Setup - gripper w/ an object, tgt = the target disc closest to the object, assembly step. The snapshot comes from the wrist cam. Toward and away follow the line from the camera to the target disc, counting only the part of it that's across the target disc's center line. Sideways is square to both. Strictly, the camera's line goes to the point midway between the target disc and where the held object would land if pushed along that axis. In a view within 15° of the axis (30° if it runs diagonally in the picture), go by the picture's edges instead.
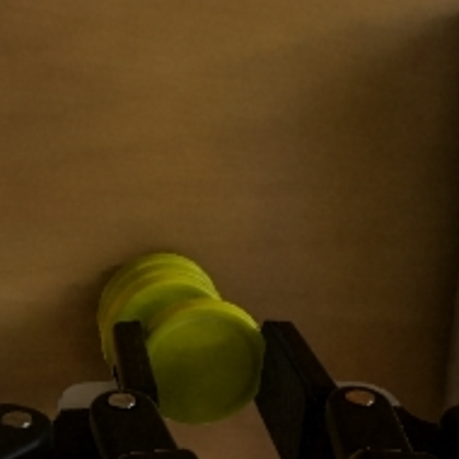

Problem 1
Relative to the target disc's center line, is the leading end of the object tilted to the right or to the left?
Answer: Right
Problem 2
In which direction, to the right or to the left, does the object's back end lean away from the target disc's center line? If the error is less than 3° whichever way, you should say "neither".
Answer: Left
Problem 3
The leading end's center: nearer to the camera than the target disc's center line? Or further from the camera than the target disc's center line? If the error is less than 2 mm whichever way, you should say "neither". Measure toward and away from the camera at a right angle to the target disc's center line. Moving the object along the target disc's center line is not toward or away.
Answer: Further
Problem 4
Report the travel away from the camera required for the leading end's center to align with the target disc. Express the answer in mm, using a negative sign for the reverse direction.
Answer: -4.8
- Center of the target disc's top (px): (169, 342)
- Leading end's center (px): (198, 358)
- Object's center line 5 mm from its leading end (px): (201, 367)
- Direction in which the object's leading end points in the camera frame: [-0.04, -0.48, 0.88]
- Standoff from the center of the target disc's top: 5.9 mm
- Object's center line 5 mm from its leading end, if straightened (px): (205, 367)
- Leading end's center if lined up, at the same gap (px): (176, 352)
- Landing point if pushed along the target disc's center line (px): (190, 347)
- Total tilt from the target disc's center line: 10°
